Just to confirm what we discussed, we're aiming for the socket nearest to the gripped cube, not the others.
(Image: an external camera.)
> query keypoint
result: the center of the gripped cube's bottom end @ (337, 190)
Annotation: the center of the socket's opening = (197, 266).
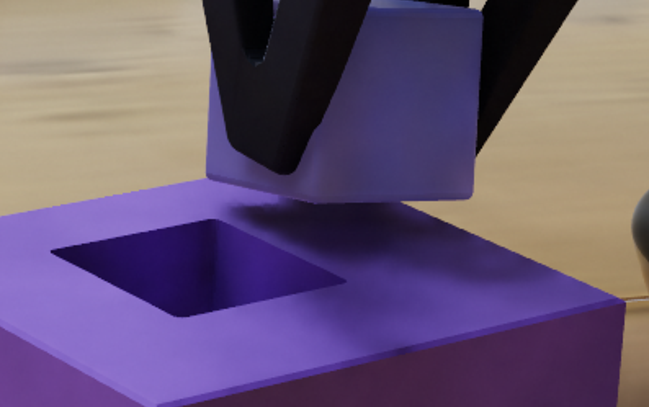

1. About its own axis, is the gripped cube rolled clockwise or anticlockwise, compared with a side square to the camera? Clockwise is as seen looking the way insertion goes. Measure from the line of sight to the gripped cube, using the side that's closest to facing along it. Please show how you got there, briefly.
Across its bottom, its midline runs from (255, 192) to (417, 188)
Square to the camera, that would run from (240, 185) to (434, 195)
So it's rolled about 34° anticlockwise
Final answer: Anticlockwise
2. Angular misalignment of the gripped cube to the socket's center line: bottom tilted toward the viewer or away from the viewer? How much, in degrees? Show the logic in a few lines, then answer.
Bottom at (337, 190)
10 mm back along its center line: (341, 121)
If it were straight, that would be at (341, 124)
The difference has a component of 4.2 px away from the viewer
At about 2.03 px/mm, that's 4.2 / 2.03 = 2.1 mm
Its tail end leans asin(2.1 / 10) = 12° that way, so its bottom points toward the viewer
Final answer: 12° toward
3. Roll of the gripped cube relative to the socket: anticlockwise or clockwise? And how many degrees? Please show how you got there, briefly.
Across its bottom, its midline runs from (255, 192) to (417, 188)
Matched to the socket, that would run from (261, 193) to (411, 187)
So it's rolled about 6° clockwise
Final answer: 6° clockwise
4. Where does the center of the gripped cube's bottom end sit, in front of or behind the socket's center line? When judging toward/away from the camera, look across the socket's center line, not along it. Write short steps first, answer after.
Bottom at (337, 190), socket at (197, 266)
Gap along the axis ≈ 5.4 mm
Pushed straight in, it lands at (335, 225)
Its miss has a component of 48.4 px away from the viewer
Scale that way ≈ 2.3 px/mm
Offset = 48.4 / 2.3 = 21.0 mm
Final answer: Behind
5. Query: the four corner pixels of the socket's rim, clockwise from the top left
(46, 250), (215, 217), (350, 282), (178, 319)
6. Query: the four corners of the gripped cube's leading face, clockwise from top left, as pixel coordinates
(201, 180), (361, 177), (476, 201), (312, 204)
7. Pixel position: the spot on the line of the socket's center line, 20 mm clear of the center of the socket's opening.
(204, 129)
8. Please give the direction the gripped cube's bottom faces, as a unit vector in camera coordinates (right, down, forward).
[-0.05, 0.99, 0.11]
